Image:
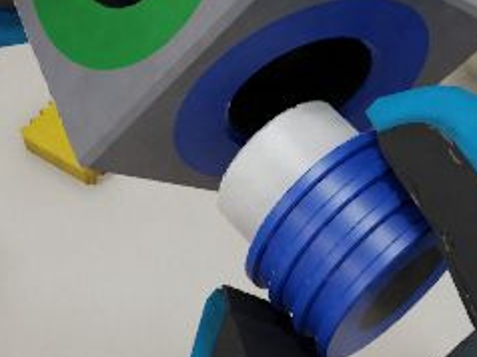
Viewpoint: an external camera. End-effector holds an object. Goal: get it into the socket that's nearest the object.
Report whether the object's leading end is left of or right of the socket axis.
Left

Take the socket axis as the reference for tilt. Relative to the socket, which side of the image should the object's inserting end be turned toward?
Right

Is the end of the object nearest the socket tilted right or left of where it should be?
left

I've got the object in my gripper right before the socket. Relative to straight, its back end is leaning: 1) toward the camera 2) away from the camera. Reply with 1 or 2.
2

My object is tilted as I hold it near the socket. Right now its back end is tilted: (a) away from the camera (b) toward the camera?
a

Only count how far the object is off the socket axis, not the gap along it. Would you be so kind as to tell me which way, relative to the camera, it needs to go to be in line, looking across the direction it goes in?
Toward the camera

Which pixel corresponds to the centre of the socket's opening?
x=303, y=96

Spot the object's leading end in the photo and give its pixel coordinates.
x=273, y=158

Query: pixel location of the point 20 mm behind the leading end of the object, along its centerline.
x=338, y=222

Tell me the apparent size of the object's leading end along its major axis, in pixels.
154

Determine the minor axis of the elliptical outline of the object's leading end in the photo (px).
60

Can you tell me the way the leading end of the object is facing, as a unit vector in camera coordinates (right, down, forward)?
[-0.67, -0.69, 0.29]

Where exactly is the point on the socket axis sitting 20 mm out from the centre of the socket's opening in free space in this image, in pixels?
x=343, y=173

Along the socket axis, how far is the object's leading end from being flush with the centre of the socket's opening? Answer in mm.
9 mm

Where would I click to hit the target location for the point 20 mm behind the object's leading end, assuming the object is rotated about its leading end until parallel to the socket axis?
x=312, y=237

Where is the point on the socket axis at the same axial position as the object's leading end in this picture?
x=320, y=129

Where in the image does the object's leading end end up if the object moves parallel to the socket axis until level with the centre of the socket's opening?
x=257, y=125
